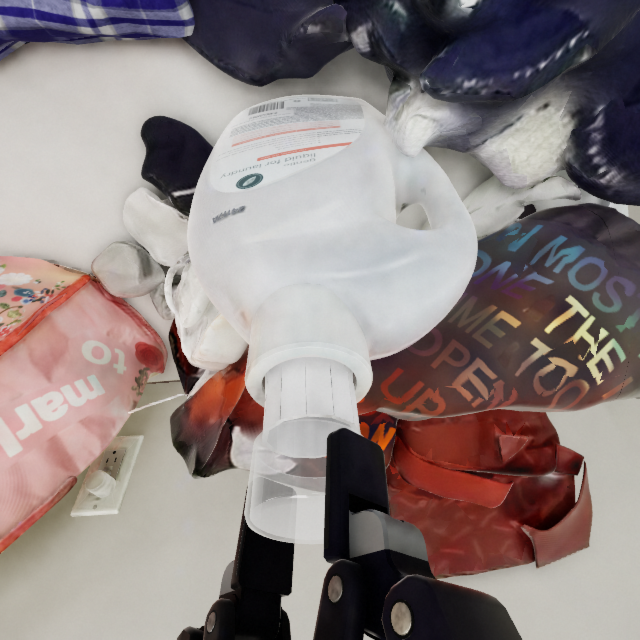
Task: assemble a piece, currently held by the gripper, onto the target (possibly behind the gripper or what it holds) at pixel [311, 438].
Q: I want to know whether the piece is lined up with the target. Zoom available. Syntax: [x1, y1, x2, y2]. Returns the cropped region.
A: [190, 340, 400, 550]
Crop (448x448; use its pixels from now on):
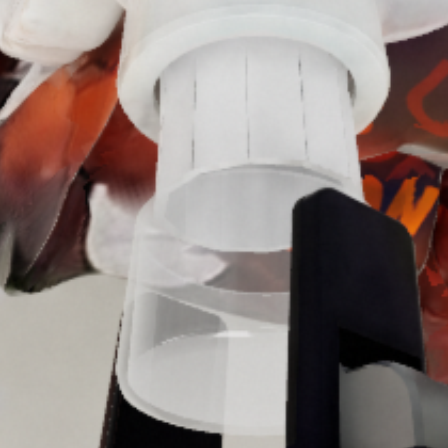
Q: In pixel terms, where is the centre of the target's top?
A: (259, 210)
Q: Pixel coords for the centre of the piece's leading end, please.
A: (259, 237)
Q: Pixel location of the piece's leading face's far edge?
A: (260, 293)
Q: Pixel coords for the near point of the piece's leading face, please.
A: (258, 167)
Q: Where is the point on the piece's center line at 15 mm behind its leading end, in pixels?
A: (256, 320)
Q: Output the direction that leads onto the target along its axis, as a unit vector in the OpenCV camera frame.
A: [-0.05, -0.72, 0.69]
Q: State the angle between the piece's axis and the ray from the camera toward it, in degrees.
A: 62
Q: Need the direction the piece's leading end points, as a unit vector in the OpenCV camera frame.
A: [0.02, -0.66, 0.75]
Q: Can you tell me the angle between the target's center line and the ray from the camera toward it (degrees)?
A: 65
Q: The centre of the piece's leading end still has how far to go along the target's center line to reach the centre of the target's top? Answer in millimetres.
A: 5.2 mm
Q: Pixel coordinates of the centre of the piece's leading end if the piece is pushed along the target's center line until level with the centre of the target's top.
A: (258, 211)
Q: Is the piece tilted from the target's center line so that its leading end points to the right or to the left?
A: Right
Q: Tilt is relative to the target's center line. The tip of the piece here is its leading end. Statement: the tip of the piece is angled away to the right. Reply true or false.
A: true
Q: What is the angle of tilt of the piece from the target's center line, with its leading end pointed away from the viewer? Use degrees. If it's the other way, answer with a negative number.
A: 5
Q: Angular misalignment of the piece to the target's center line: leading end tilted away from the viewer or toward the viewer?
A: Away
